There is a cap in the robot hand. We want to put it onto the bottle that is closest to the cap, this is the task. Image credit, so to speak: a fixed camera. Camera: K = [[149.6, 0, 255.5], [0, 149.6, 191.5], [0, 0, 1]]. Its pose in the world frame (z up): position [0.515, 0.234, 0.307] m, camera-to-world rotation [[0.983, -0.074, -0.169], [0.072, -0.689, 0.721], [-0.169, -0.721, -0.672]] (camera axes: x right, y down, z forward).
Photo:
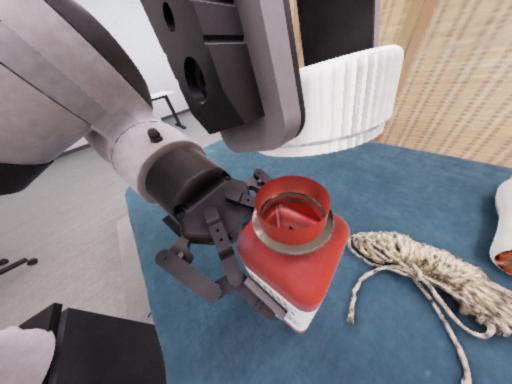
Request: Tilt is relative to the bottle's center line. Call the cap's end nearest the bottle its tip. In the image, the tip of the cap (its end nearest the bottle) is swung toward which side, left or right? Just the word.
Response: right
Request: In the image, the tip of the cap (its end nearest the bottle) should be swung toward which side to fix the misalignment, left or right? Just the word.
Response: left
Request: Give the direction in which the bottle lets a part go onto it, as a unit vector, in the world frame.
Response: [0.00, 0.00, -1.00]
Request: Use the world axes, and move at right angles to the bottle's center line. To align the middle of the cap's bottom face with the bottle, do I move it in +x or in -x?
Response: -x
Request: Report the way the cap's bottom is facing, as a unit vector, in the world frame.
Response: [0.07, -0.18, -0.98]
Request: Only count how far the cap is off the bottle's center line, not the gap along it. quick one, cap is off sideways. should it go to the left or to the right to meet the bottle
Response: to the left
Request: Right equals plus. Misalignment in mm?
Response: 6.9 mm
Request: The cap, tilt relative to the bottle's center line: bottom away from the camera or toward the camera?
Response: Toward
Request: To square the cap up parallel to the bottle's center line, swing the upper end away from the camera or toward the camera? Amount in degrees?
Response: Toward, 10°
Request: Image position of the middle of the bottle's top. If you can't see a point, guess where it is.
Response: [290, 214]
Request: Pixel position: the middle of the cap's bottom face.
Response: [309, 135]
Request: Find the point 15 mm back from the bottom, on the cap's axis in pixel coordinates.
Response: [307, 83]
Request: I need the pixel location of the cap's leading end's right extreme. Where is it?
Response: [378, 123]
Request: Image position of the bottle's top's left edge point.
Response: [252, 212]
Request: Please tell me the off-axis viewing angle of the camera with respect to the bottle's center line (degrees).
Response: 38°
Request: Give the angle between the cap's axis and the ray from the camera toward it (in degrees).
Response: 75°
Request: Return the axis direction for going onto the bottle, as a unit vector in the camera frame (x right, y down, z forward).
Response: [0.17, 0.72, 0.67]
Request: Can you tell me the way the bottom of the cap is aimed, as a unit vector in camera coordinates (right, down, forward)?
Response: [0.23, 0.83, 0.51]
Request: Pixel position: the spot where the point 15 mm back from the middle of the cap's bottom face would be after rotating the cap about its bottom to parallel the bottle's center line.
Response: [313, 82]
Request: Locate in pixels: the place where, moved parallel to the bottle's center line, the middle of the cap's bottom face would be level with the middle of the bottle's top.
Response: [304, 213]
